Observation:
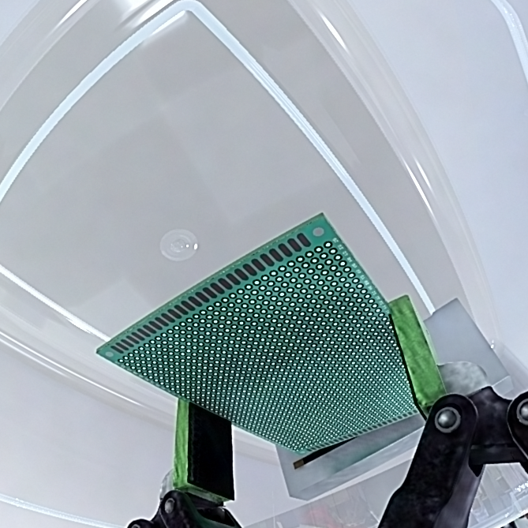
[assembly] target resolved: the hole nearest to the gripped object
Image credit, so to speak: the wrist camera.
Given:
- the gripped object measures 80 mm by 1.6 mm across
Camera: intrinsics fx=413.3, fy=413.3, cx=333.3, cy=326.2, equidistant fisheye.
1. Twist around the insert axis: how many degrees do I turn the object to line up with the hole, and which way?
9°, counterclockwise

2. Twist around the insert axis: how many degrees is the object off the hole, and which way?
9°, clockwise

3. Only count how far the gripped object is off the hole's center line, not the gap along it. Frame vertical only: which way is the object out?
Toward the bottom

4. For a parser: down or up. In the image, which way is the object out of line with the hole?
down

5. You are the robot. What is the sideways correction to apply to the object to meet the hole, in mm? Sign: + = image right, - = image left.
-5.7 mm

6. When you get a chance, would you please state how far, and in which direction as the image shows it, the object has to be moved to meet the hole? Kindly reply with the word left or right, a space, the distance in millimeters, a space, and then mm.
left 5.7 mm
